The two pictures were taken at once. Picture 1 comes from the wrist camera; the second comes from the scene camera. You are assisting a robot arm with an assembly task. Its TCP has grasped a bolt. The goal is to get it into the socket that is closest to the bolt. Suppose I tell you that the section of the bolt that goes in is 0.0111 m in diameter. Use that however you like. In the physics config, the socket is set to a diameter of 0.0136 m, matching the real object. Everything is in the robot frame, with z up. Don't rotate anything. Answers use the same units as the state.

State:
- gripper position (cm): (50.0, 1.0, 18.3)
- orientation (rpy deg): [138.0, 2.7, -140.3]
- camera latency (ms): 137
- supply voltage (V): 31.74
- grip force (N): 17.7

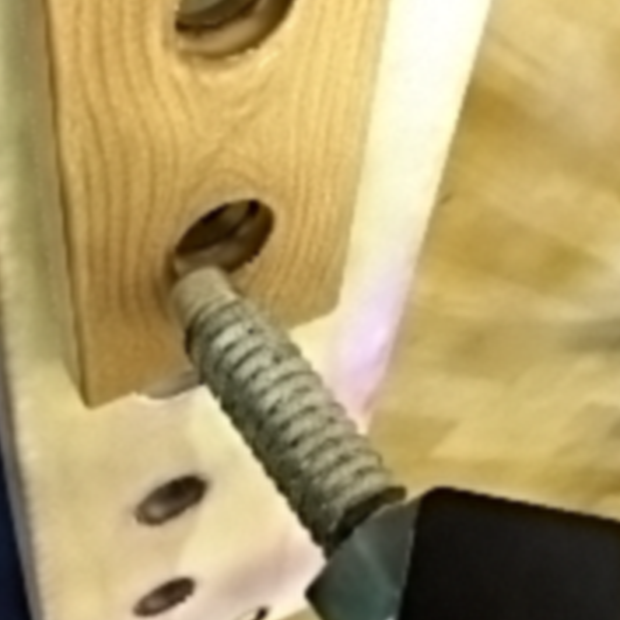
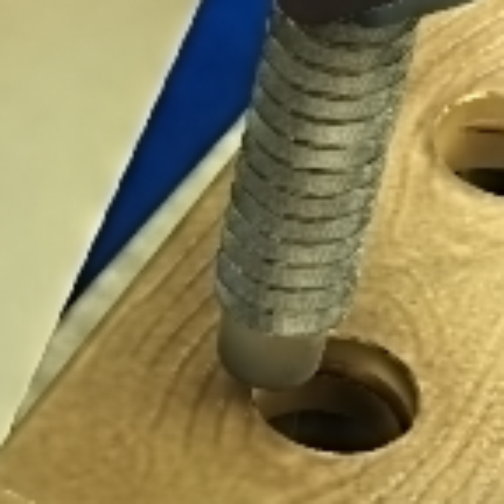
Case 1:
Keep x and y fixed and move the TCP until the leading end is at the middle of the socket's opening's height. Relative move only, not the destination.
(0.0, 0.0, -0.3)
